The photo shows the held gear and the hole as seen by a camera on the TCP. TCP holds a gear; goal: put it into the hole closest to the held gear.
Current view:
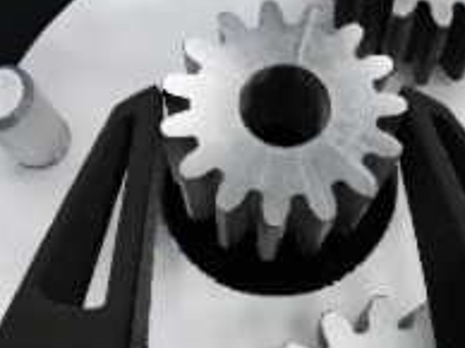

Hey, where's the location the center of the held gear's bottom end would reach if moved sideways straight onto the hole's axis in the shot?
[276, 170]

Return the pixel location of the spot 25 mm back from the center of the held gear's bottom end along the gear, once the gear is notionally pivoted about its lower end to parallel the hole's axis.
[271, 107]

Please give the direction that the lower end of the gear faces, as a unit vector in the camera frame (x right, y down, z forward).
[0.02, 0.42, 0.91]

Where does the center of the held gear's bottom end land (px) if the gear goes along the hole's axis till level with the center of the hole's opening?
[276, 164]

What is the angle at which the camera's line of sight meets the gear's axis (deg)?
20°

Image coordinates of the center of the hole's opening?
[276, 176]

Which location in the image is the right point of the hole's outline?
[396, 163]

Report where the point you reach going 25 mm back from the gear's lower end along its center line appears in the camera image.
[284, 107]

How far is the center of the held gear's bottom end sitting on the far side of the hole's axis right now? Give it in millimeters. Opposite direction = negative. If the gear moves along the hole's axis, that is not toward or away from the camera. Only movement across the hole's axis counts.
+2.5

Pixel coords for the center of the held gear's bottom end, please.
[276, 158]
